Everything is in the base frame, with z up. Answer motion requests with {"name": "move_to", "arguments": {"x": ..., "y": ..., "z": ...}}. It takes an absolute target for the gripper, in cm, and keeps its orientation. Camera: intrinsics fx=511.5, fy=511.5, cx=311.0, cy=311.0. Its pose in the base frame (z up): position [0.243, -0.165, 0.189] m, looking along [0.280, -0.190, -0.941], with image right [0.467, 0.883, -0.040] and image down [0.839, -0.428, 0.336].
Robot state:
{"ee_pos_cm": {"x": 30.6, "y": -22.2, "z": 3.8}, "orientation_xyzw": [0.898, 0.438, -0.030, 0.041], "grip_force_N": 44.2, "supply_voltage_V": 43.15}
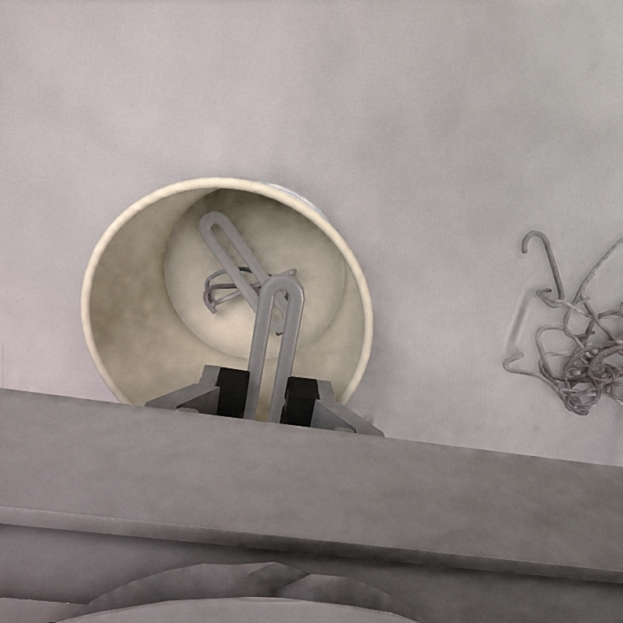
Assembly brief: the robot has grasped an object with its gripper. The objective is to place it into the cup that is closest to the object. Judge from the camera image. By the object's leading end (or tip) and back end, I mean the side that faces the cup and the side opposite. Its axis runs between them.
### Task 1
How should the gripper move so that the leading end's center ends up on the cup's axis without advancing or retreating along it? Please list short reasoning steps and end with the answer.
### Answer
Now at {"x": 30.6, "y": -22.2, "z": 3.8}
Move by {"x": -1.5, "y": -0.9, "z": 0.0}
x: 30.6 - 1.5 = 29.1
y: -22.2 - 0.9 = -23.1
z: 3.8 + 0.0 = 3.8
=> {"name": "move_to", "arguments": {"x": 29.1, "y": -23.1, "z": 3.8}}
